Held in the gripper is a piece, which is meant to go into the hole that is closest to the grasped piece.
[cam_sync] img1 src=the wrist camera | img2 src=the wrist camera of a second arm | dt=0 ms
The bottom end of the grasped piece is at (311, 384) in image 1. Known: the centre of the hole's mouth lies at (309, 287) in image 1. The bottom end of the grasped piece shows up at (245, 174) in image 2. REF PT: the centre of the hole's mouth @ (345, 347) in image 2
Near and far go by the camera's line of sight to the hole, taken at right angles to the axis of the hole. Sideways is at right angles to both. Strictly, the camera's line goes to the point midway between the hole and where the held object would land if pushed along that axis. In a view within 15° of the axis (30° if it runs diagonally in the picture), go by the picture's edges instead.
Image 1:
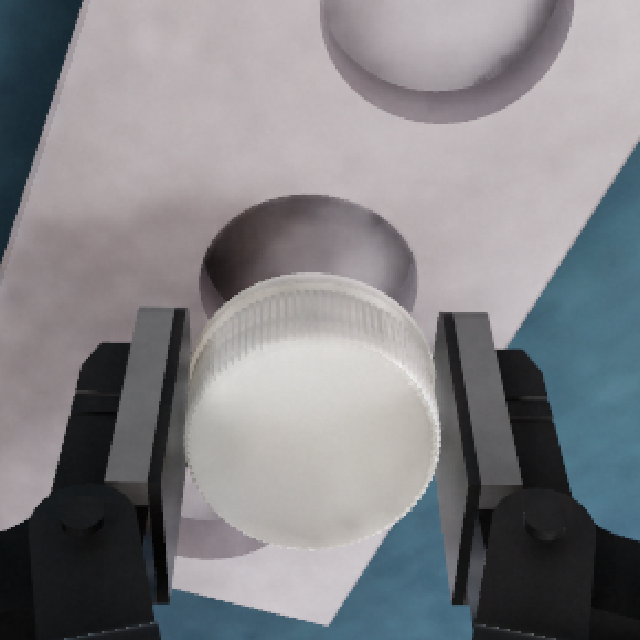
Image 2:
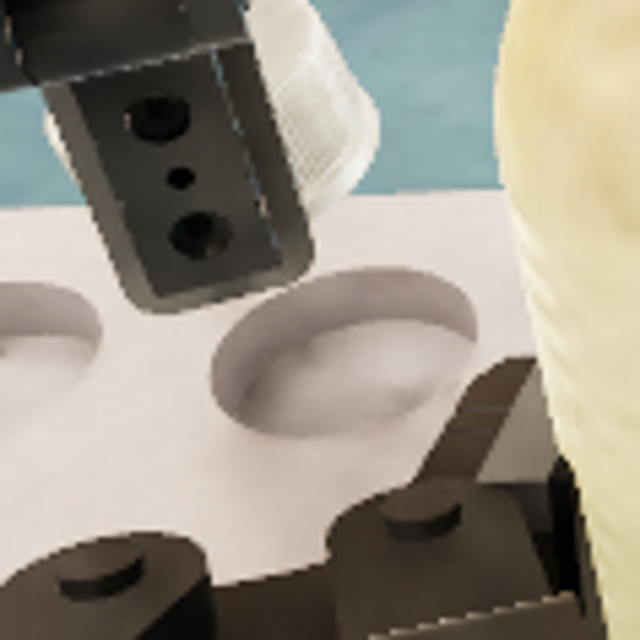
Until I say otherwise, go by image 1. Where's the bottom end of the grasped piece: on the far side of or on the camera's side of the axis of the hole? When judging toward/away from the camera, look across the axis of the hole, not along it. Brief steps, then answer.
Image 1: leading end at (311, 384), hole at (309, 287)
Image 2: leading end at (245, 174), hole at (345, 347)
Let g be the gap along the axis, d the offset away from image 1's camera, and s the offset to the right in image 1
s ≈ 0.3 mm
In image 1 it looks 14.4 mm out along the axis: 0.6 g + 0.8 d = 14.4
In image 2 it looks 25.5 mm out along the axis: 0.79 g - 0.01 d + 0.61 s = 25.5
Solving: g = 32.0 mm, d = -6.0 mm
Final answer: Camera's side
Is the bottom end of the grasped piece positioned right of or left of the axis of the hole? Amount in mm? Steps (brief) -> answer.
Leading end at (311, 384), hole at (309, 287)
Gap along the axis ≈ 31.9 mm
Pushed straight in, it lands at (310, 260)
Its miss has a component of 2.0 px right
Scale that way ≈ 5.87 px/mm
Offset = 2.0 / 5.87 = 0.3 mm
Final answer: Right, 0.3 mm
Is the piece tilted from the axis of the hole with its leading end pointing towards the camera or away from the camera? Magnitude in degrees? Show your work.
If it were straight, the piece would be seen about 41° from end-on
It's seen about 30° from end-on
Its back end leans 41 - 30 = 11° towards the camera, so its leading end points away from the camera
Final answer: Away, 11 degrees
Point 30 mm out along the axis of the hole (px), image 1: (309, 404)
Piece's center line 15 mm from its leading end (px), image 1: (313, 438)
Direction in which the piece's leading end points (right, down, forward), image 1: [-0.05, -0.46, 0.89]
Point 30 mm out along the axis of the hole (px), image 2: (294, 176)
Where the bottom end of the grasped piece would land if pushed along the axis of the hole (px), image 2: (304, 357)
